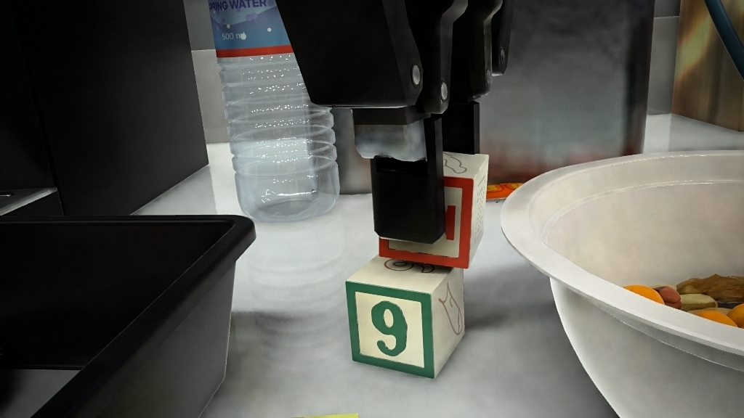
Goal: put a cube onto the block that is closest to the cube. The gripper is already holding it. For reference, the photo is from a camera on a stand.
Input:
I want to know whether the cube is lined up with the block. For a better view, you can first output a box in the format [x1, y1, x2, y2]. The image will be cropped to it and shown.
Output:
[270, 70, 590, 390]
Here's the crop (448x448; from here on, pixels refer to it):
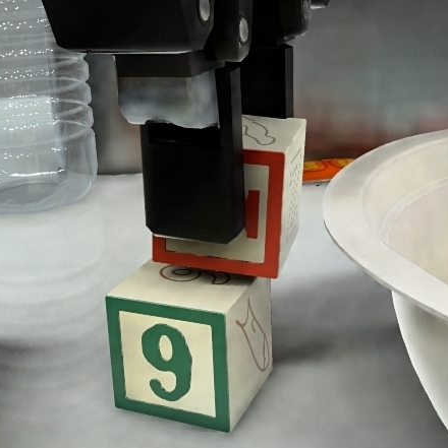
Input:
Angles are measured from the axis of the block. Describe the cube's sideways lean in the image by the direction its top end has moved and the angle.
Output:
Right, 4°
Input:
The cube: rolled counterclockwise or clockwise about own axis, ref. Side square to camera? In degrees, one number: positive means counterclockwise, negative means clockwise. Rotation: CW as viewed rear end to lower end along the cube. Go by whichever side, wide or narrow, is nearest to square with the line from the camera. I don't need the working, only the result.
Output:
-12
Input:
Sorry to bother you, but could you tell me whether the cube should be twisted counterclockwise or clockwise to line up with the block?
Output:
Clockwise
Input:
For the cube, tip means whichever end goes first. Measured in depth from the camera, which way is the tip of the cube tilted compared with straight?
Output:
Away from the camera
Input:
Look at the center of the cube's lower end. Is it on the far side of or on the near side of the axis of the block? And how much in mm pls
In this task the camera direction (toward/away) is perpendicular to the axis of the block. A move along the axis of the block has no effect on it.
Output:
Far side, 9 mm
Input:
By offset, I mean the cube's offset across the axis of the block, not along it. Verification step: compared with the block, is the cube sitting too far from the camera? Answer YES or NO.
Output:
YES
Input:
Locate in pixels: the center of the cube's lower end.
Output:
(228, 245)
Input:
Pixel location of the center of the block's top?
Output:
(190, 277)
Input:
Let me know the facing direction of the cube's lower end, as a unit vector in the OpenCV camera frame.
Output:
[0.00, 0.94, 0.34]
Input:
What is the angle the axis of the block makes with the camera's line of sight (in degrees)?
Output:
67 degrees
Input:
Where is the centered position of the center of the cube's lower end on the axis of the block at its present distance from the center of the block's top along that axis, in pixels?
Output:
(189, 260)
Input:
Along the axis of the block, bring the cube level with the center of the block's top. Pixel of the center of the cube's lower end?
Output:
(229, 262)
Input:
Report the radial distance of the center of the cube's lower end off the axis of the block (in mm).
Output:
13 mm
